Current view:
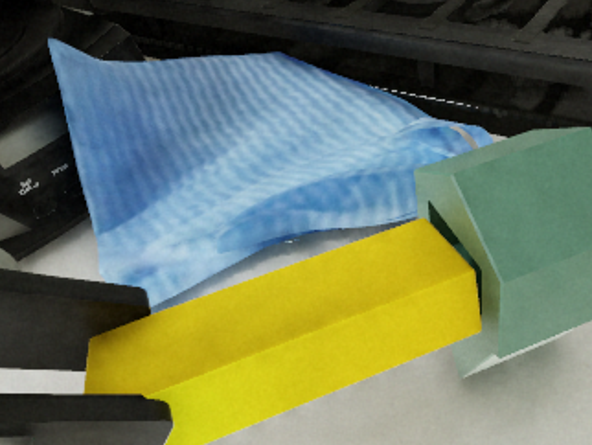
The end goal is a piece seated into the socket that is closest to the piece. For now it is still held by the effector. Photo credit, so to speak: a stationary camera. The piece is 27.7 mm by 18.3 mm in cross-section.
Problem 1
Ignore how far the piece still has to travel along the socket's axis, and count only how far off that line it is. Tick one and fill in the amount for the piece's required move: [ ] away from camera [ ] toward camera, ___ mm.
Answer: Away from camera, 3.6 mm
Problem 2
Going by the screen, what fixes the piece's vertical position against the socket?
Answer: Bring it higher
